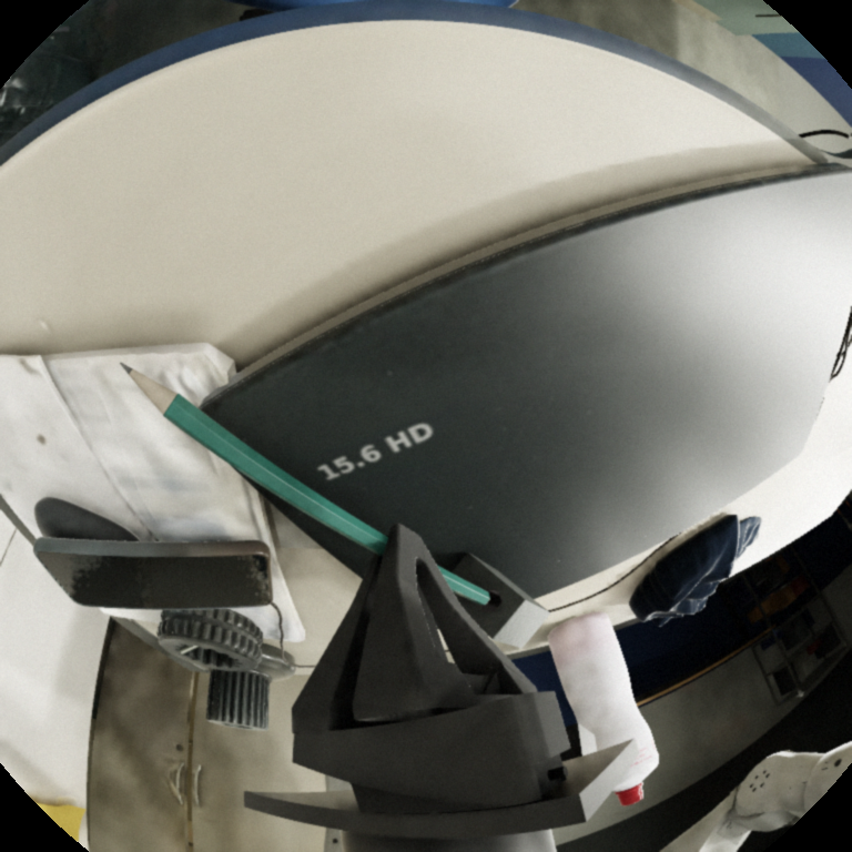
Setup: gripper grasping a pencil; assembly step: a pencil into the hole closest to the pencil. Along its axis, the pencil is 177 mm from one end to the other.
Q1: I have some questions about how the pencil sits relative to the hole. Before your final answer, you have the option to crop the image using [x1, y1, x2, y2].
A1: [430, 520, 550, 640]
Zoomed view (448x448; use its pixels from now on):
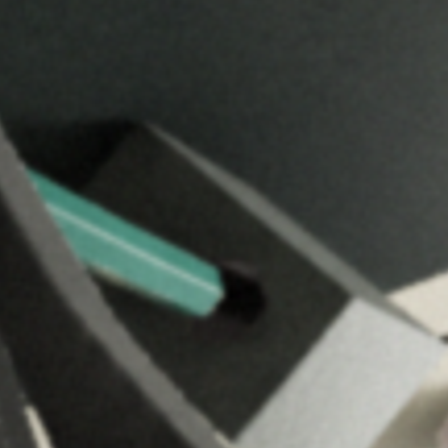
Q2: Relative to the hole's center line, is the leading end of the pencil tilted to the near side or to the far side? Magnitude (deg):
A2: 0°
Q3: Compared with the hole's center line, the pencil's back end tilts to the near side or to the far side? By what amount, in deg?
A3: 0°
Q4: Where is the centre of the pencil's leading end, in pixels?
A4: (202, 292)
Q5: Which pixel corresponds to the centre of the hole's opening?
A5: (224, 300)
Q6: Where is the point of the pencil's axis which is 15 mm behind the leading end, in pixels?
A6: (143, 264)
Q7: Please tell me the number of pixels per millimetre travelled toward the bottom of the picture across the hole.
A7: 7.1
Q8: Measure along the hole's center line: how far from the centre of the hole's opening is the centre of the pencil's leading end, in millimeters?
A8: 8.9 mm
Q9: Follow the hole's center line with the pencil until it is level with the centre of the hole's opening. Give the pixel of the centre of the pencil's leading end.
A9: (234, 307)
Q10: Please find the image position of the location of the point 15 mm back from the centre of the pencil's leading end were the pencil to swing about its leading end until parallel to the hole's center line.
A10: (143, 264)
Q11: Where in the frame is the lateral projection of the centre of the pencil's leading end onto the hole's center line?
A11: (193, 285)
